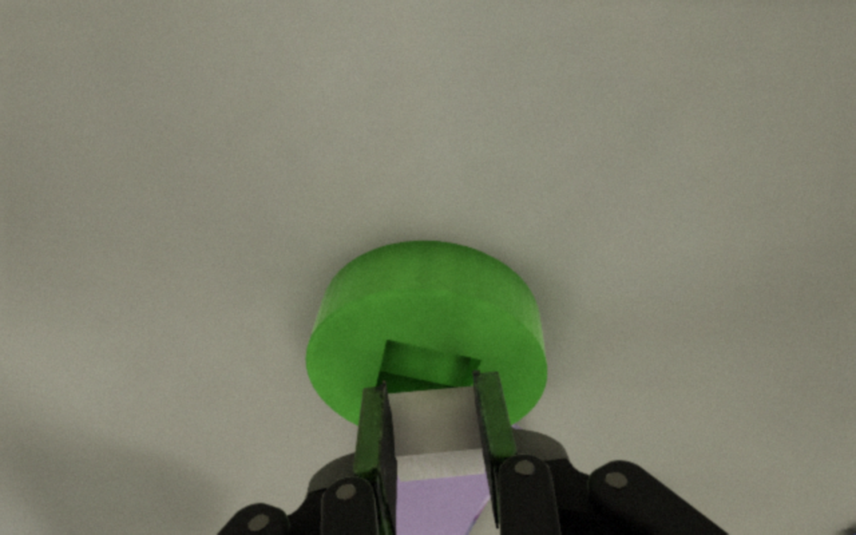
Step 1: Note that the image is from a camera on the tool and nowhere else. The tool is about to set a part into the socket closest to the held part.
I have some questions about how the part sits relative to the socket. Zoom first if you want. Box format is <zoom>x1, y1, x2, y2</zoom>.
<zoom>310, 260, 560, 510</zoom>
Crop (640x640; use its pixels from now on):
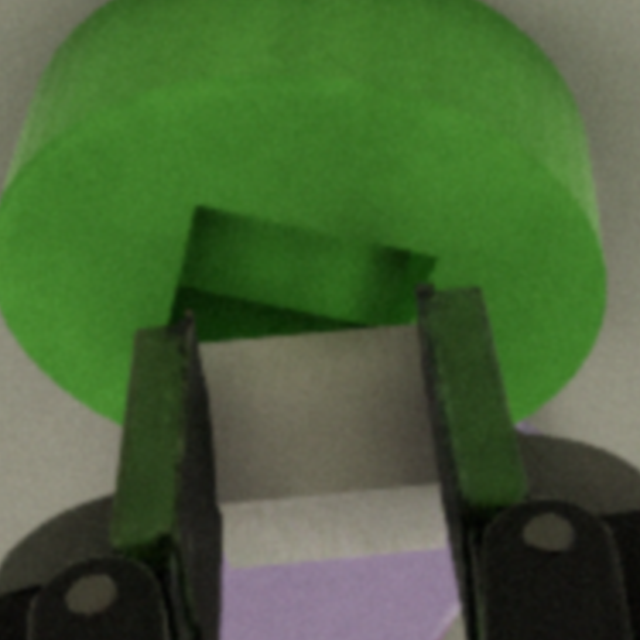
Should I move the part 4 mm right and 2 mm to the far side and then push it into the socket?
No. That move goes the wrong way. Tilt the part's rear end 9 deg left and 13 deg to the near side, pivoting on its leading end. Turn it 16 deg clockwise, as seen from its rear end. Shift the part 4 mm left and 2 mm to the far side. Then push it straight in.
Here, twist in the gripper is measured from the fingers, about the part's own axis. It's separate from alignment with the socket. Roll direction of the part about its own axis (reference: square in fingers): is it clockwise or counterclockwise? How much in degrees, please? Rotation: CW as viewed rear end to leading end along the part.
Clockwise, 3 deg
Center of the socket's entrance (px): (293, 305)
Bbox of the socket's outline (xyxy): [154, 204, 446, 393]
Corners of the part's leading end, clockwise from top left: (196, 343), (430, 322), (420, 402), (214, 422)
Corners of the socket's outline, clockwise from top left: (197, 204), (446, 259), (378, 393), (154, 347)
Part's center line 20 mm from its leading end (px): (330, 526)
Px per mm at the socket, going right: 6.9
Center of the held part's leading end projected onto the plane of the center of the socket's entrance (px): (321, 296)
